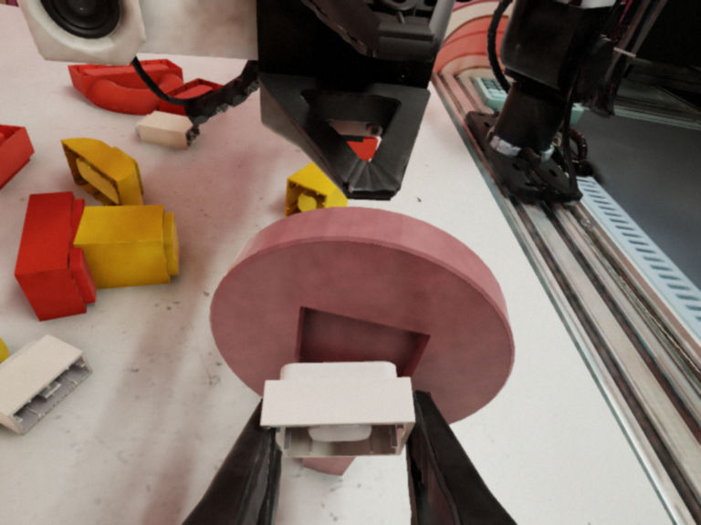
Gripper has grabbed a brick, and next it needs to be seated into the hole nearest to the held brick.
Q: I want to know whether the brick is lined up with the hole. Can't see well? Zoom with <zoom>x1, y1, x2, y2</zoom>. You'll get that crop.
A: <zoom>160, 205, 480, 525</zoom>
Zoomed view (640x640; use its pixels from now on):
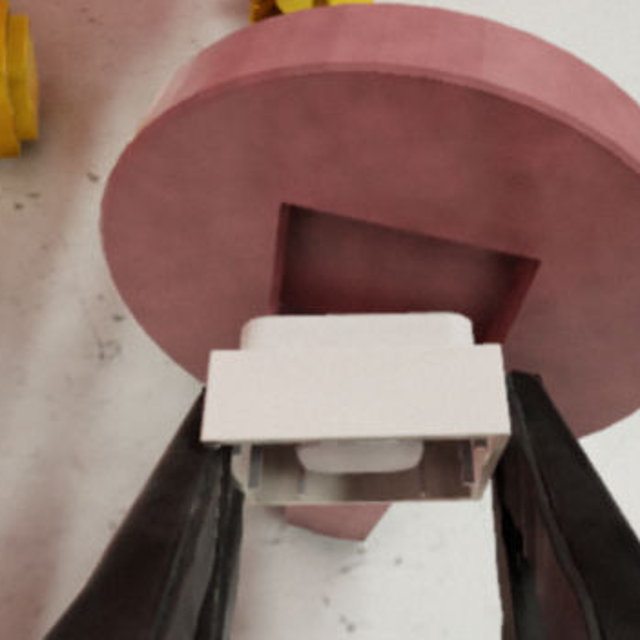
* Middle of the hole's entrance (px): (389, 309)
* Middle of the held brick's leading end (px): (359, 355)
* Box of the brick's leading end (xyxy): [238, 310, 474, 392]
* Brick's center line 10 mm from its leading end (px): (359, 437)
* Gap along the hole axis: 0.77 cm
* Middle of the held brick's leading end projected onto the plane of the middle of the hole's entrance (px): (369, 306)

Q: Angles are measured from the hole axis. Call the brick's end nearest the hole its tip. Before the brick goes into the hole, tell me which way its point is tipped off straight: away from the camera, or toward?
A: Toward

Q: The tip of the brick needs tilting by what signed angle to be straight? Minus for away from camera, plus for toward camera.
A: -12°

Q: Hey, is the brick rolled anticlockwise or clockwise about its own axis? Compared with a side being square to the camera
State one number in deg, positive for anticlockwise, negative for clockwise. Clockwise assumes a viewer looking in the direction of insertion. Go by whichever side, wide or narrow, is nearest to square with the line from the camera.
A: 1

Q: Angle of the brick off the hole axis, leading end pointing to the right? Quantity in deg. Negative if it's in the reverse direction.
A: -11

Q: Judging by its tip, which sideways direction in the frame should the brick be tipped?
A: Right

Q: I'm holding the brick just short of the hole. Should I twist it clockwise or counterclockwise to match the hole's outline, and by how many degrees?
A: Clockwise, 9 degrees.

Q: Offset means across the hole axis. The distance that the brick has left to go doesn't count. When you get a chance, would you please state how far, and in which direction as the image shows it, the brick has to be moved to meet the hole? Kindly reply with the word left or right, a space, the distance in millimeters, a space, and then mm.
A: right 2.7 mm

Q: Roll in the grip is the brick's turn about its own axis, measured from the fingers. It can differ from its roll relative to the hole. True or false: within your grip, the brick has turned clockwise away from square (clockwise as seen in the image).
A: False

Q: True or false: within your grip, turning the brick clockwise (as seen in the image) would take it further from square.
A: False
